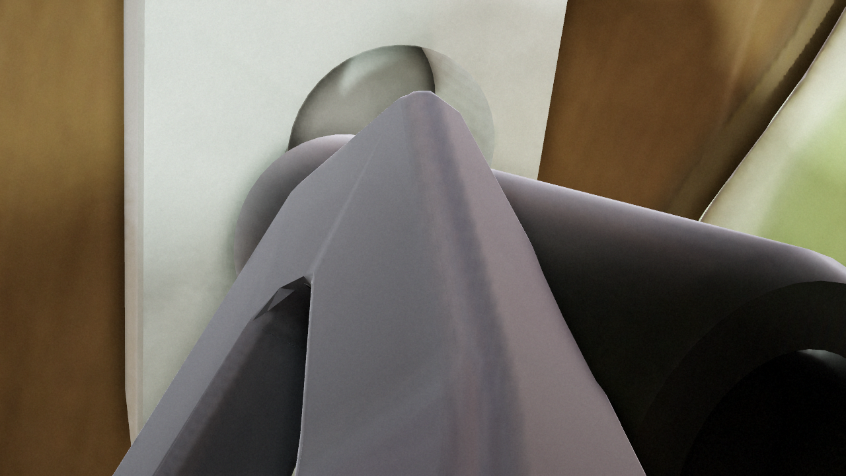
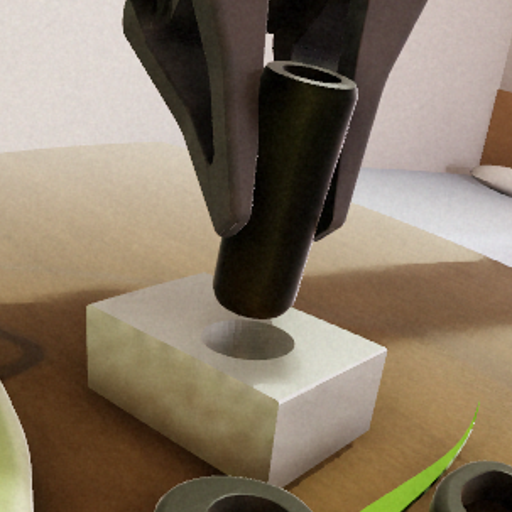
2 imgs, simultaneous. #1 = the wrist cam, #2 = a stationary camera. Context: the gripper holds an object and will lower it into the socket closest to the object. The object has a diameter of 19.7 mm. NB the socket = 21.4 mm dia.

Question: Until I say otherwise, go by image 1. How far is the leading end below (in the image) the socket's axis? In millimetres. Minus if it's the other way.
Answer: +5.3
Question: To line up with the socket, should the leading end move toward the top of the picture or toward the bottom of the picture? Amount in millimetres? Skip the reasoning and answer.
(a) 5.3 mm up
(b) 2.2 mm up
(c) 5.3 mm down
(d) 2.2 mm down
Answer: a
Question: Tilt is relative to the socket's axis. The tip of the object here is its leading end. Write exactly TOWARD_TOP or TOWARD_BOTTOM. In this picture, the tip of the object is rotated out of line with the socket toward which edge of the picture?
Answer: TOWARD_BOTTOM
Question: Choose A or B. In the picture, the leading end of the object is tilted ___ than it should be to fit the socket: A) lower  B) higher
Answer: A
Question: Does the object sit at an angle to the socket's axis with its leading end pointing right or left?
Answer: left
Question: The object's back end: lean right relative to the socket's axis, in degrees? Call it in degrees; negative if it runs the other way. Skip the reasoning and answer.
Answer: +7
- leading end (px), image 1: (332, 239)
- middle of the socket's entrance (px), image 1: (394, 152)
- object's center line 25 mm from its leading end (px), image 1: (459, 308)
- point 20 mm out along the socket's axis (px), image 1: (469, 230)
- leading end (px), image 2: (252, 296)
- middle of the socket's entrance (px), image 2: (247, 338)
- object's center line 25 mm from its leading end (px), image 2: (276, 202)
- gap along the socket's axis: 6.6 mm
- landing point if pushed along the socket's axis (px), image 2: (249, 321)
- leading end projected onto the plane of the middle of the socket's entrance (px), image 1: (316, 212)
